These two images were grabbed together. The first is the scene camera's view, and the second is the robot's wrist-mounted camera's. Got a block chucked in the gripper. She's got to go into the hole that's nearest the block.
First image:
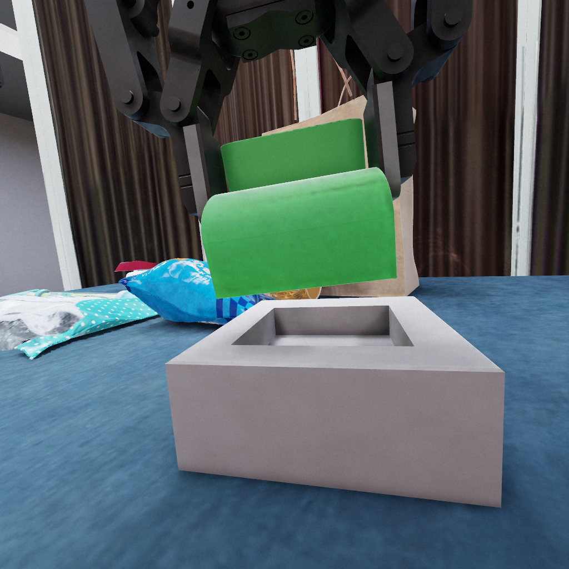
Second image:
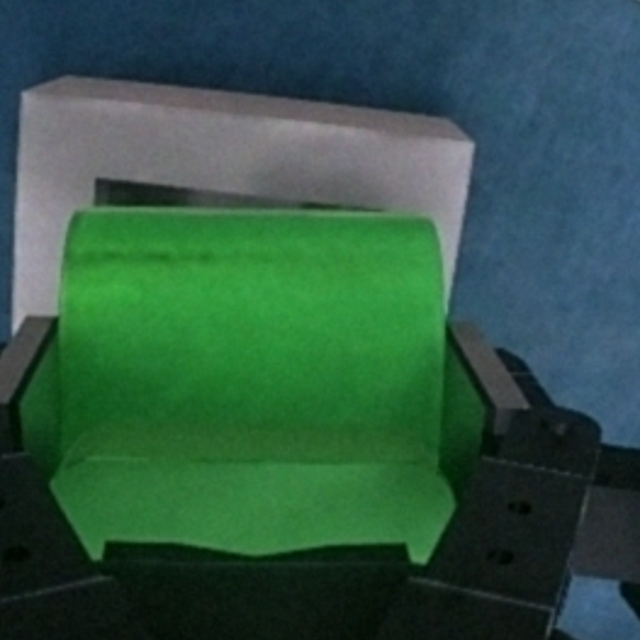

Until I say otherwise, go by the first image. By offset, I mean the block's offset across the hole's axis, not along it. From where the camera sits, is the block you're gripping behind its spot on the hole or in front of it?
In front

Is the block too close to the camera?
Yes.

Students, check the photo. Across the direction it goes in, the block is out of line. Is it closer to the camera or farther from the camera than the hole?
Closer

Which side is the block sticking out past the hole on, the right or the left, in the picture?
left

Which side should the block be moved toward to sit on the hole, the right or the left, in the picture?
right

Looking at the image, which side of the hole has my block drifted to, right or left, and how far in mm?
Left, 6.7 mm

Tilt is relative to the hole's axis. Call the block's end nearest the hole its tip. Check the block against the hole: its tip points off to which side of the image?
Right

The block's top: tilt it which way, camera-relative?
Away from the camera.
